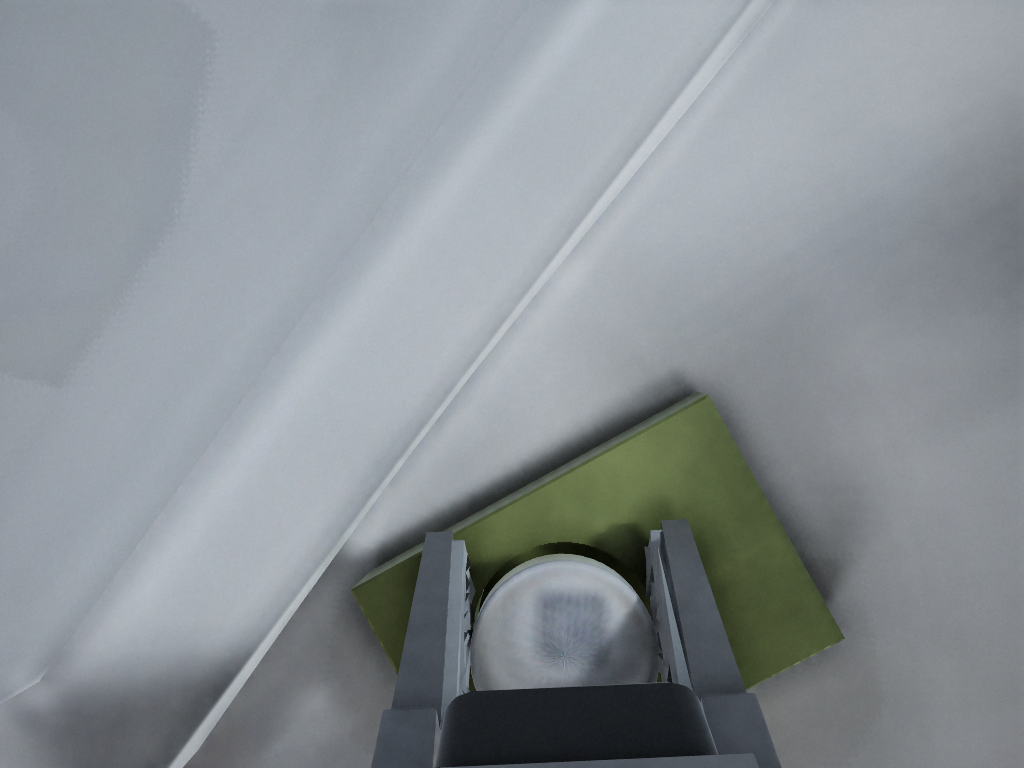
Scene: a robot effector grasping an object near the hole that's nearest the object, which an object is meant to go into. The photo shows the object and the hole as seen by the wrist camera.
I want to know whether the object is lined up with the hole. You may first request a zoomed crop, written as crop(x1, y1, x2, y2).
crop(340, 398, 710, 768)
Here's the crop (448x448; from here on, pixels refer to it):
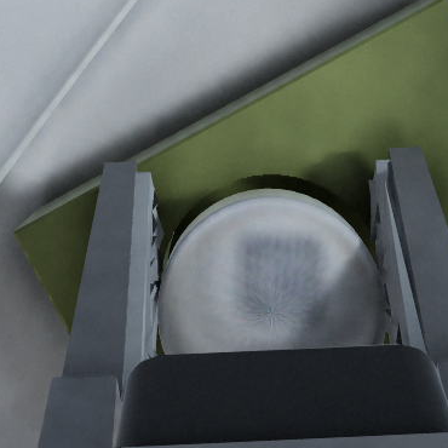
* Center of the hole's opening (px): (272, 286)
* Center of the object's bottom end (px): (269, 297)
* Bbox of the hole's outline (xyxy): [161, 174, 384, 396]
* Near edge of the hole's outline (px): (283, 175)
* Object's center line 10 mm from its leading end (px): (271, 308)
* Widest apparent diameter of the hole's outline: 226 px
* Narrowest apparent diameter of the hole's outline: 220 px
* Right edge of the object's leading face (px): (377, 309)
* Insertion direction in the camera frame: [0.08, -0.02, 1.00]
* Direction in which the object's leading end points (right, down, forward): [0.03, 0.11, 0.99]
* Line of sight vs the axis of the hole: 15 deg
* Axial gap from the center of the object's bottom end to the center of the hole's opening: 7.1 mm
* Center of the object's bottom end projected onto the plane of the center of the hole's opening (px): (271, 284)
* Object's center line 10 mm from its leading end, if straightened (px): (267, 317)
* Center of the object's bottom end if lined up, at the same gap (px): (271, 299)

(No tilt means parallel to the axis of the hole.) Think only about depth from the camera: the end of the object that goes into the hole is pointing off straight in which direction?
Away from the camera

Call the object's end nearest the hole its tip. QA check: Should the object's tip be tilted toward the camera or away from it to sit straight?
The tip should be tilted 7° toward the camera.

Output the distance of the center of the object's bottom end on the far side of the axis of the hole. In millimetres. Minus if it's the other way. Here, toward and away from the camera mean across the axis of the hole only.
-0.3

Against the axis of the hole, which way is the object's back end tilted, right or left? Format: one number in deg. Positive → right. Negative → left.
+2

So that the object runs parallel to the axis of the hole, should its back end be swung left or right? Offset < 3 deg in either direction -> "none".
none
